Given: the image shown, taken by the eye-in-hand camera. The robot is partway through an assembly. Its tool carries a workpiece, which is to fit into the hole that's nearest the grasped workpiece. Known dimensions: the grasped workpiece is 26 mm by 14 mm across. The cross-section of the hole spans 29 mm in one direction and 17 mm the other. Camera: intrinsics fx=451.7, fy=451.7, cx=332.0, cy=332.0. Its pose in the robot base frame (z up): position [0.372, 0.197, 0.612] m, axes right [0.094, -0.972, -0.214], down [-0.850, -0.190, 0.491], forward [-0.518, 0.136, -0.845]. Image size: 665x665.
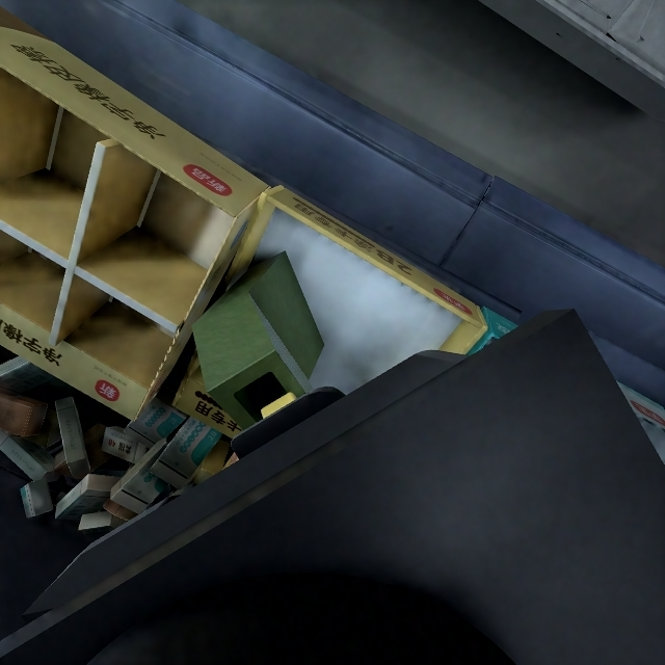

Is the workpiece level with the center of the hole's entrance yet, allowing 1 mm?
no
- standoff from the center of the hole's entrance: 4.4 mm
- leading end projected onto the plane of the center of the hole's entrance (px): [286, 409]
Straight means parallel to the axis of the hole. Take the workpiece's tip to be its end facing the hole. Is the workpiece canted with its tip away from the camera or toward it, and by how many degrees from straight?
Tip toward the camera, 5°
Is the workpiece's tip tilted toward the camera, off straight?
Yes.
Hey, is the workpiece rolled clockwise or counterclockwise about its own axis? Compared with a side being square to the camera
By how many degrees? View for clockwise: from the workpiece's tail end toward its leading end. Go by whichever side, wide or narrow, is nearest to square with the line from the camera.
counterclockwise, 11 degrees
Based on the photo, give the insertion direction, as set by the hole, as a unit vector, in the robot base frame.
[0.00, 0.55, -0.84]
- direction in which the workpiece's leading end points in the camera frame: [-0.37, -0.58, 0.73]
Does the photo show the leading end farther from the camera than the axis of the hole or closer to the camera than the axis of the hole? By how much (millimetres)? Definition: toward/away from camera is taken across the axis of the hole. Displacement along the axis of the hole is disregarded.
farther, 5.9 mm
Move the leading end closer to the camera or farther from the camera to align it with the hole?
closer
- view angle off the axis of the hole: 43 degrees
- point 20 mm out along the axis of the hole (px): [283, 440]
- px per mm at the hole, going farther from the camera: 1.9
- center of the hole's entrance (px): [269, 404]
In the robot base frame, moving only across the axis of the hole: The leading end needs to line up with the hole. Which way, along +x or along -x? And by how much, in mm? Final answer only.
+x, 4.0 mm
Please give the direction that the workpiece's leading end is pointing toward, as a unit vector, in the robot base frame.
[0.08, 0.57, -0.82]
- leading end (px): [289, 416]
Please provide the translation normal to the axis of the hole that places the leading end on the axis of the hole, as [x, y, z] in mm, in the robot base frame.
[4.0, 5.9, 3.8]
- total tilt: 5 degrees
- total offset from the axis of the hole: 8.0 mm
